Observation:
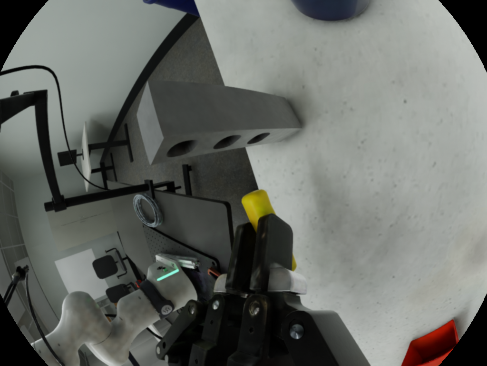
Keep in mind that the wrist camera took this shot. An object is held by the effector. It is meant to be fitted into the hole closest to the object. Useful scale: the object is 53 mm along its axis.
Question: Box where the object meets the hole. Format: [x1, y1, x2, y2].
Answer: [190, 100, 300, 210]
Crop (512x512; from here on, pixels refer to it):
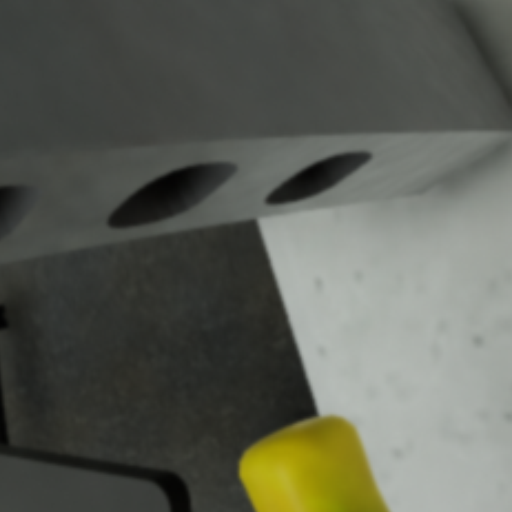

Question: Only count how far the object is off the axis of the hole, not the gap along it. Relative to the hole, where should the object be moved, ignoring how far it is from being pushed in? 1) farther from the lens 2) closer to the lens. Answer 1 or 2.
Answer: 2

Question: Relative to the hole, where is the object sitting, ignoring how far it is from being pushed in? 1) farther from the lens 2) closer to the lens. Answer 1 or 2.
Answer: 1

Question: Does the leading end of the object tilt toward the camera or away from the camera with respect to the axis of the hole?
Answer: toward

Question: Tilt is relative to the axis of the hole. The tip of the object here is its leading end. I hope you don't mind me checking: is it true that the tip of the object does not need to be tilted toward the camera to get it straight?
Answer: Yes

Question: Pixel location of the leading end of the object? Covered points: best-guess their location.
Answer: (287, 429)

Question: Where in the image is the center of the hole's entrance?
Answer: (173, 195)

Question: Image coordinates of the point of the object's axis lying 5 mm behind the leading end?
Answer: (304, 468)

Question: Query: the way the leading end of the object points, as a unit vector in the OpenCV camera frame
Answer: [-0.41, -0.91, 0.00]

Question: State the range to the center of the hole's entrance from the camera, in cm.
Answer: 10.0 cm

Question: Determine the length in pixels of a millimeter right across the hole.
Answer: 8.7

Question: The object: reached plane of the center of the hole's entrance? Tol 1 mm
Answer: no

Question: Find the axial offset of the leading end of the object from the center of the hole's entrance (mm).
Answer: 30 mm

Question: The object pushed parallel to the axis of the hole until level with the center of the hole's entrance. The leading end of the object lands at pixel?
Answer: (183, 200)

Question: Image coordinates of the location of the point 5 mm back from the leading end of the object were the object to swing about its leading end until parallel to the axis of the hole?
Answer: (304, 468)
